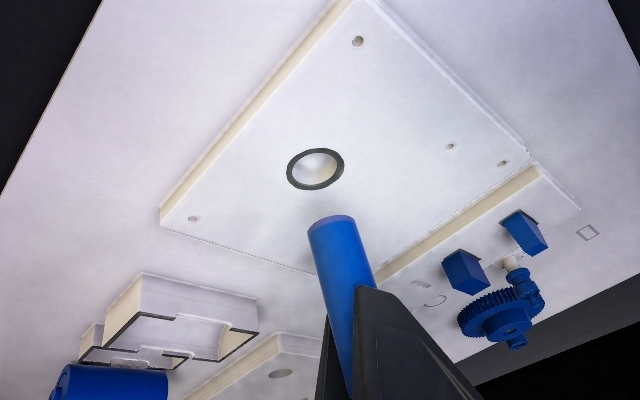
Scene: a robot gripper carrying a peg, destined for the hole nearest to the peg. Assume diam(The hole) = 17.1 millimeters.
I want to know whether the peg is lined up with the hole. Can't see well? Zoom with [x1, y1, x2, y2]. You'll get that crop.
[180, 80, 430, 330]
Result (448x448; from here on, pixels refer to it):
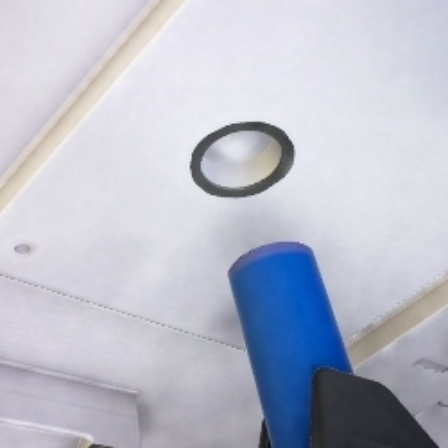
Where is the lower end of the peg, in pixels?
[270, 263]
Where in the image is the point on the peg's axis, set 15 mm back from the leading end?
[293, 341]
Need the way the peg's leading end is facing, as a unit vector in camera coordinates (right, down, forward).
[-0.24, -0.83, 0.51]
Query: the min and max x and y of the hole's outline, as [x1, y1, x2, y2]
[201, 130, 282, 190]
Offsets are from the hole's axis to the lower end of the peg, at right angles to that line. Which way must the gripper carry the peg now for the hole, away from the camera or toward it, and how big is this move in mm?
Away from the camera, 3.8 mm.
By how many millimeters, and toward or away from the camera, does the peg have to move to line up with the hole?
3.8 mm away from the camera.
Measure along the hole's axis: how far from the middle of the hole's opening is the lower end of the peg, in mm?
29.7 mm
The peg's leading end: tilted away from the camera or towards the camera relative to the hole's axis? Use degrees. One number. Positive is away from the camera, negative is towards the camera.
-9
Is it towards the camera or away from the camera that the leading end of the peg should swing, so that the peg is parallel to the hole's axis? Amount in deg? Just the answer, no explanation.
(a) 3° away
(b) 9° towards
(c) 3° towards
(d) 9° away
d
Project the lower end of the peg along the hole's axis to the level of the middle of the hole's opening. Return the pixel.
[239, 148]
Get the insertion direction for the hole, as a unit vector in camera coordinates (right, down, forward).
[-0.20, -0.74, 0.64]
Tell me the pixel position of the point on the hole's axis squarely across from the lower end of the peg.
[273, 276]
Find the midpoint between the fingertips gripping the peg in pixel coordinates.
[327, 399]
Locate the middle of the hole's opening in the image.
[242, 161]
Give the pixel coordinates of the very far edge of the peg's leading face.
[275, 282]
